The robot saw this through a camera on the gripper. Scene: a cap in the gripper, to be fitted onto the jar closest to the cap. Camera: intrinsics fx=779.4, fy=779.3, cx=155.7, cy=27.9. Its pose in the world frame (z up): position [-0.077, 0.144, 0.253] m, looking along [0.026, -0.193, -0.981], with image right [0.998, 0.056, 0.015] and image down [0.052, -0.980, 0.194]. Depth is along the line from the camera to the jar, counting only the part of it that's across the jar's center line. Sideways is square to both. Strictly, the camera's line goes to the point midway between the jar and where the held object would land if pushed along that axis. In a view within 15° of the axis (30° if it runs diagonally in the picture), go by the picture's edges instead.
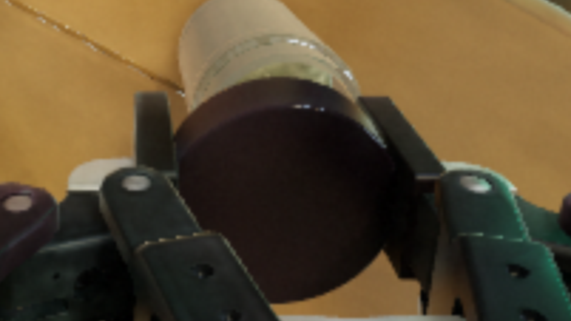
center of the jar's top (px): [286, 136]
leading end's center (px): [272, 176]
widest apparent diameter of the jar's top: 173 px
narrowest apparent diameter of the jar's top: 160 px
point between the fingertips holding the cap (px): [257, 131]
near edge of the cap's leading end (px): [226, 87]
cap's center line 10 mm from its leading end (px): [280, 205]
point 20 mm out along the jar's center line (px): [304, 169]
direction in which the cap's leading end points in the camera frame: [-0.03, -0.37, 0.93]
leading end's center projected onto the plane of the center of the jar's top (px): [257, 142]
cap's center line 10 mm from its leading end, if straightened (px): [280, 196]
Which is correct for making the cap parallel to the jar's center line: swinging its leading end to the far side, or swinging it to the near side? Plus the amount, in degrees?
10° to the far side
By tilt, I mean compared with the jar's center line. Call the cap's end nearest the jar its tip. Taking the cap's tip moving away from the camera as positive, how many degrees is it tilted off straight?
-10°
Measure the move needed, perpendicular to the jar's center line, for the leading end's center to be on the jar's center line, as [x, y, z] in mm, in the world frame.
[6.4, 1.6, 0.0]
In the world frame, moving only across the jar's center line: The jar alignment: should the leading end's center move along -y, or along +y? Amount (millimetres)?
2 mm +y
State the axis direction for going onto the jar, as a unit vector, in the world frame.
[0.00, 0.00, -1.00]
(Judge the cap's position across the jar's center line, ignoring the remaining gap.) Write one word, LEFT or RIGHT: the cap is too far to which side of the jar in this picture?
LEFT
